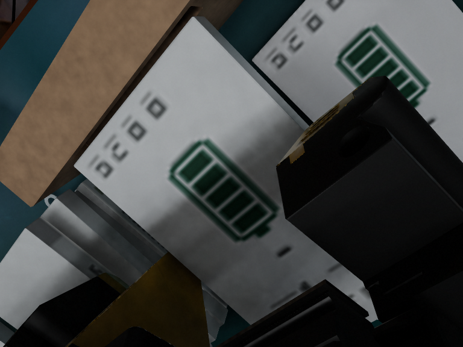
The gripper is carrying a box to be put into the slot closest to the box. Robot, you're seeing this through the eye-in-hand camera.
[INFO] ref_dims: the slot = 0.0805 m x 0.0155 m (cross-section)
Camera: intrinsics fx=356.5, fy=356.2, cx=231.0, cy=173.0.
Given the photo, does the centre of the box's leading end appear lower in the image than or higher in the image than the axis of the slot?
Lower
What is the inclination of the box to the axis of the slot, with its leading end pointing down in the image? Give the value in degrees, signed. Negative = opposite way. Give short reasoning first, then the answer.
Leading end at (133, 96)
50 mm back along its center line: (226, 186)
If it were straight, that would be at (227, 185)
The difference has a component of 0.9 px down in the image
At about 2.5 px/mm, that's 0.9 / 2.5 = 0.4 mm
Its tail end leans asin(0.4 / 50) = 0° that way
Answer: 0
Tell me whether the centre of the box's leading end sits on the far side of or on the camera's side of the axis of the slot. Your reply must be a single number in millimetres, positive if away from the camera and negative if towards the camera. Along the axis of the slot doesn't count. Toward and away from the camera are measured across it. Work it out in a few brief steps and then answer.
Leading end at (133, 96), slot at (132, 89)
Gap along the axis ≈ 2.7 mm
Pushed straight in, it lands at (127, 91)
Its miss has a component of 2.6 px towards the camera
Scale that way ≈ 0.58 px/mm
Offset = 2.6 / 0.58 = 4.5 mm
Answer: -4.5
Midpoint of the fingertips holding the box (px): (247, 204)
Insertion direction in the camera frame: [-0.71, -0.68, -0.14]
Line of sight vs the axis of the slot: 78 degrees
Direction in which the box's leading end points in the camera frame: [-0.71, -0.69, -0.14]
